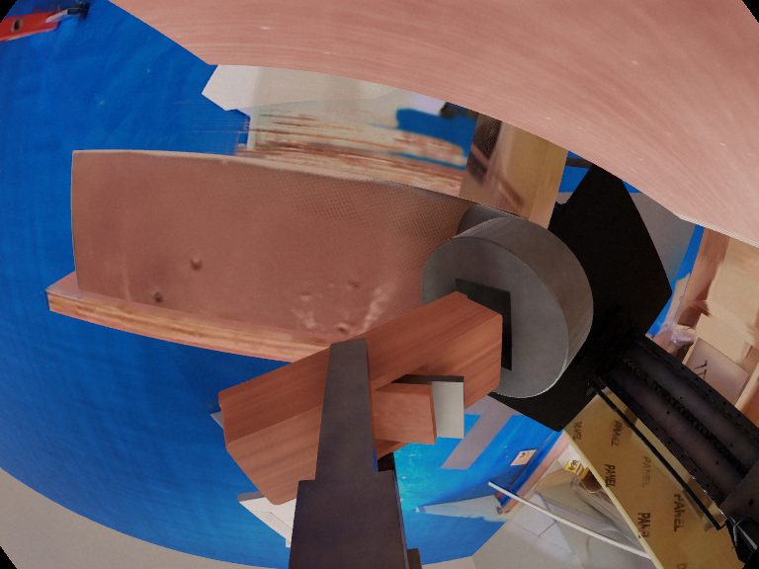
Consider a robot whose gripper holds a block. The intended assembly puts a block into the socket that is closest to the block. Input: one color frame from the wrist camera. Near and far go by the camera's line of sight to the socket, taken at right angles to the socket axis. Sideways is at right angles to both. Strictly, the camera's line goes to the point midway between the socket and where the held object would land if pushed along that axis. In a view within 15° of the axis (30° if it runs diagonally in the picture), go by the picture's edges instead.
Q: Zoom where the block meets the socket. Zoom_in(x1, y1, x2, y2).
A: zoom_in(170, 189, 550, 569)
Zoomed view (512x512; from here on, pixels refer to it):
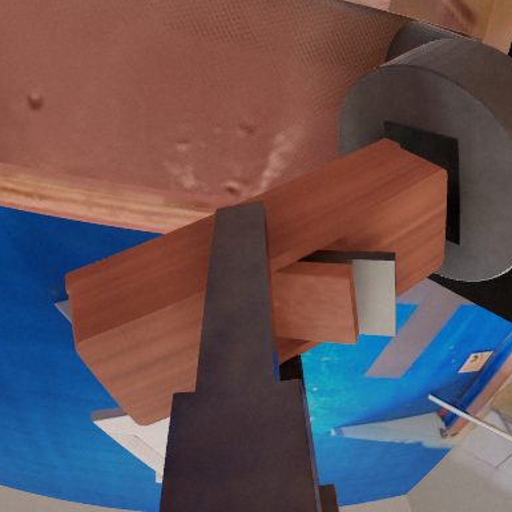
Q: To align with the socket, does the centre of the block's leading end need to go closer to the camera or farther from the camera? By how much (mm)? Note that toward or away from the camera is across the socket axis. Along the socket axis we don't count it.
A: 3 mm closer
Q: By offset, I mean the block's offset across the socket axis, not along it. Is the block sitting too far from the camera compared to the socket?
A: Yes
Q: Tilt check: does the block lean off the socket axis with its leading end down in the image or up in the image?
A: down
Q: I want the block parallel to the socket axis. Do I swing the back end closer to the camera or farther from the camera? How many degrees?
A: 4 deg closer
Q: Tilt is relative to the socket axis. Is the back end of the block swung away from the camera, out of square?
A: Yes
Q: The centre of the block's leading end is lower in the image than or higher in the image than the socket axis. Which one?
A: lower
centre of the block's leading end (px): x=415, y=202
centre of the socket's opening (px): x=423, y=183
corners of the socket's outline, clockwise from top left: x=383, y=119, x=457, y=138, x=459, y=245, x=395, y=217
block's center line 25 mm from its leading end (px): x=356, y=235
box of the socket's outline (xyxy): [383, 119, 459, 245]
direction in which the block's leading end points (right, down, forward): [0.87, -0.34, 0.36]
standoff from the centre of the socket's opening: 5 mm
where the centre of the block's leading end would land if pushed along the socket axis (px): x=424, y=194
